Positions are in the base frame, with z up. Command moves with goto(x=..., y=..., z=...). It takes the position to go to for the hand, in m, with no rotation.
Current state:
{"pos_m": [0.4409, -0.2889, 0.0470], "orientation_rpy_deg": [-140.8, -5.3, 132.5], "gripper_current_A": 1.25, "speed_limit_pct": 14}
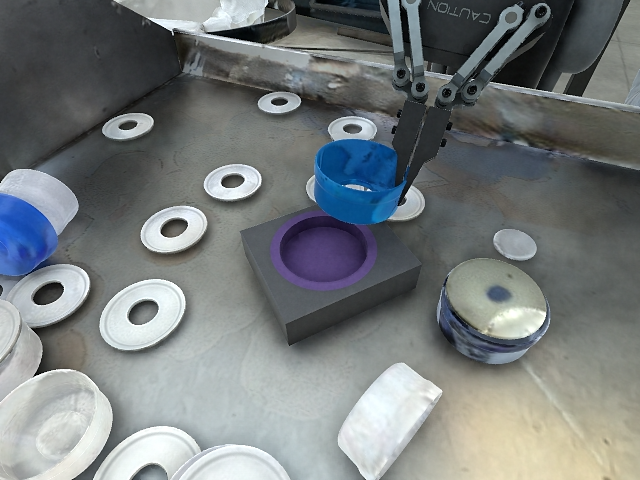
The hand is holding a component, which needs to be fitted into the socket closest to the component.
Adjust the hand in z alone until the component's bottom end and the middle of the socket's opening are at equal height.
goto(x=0.4409, y=-0.2889, z=0.0205)
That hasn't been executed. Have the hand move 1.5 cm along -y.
goto(x=0.4409, y=-0.3039, z=0.0470)
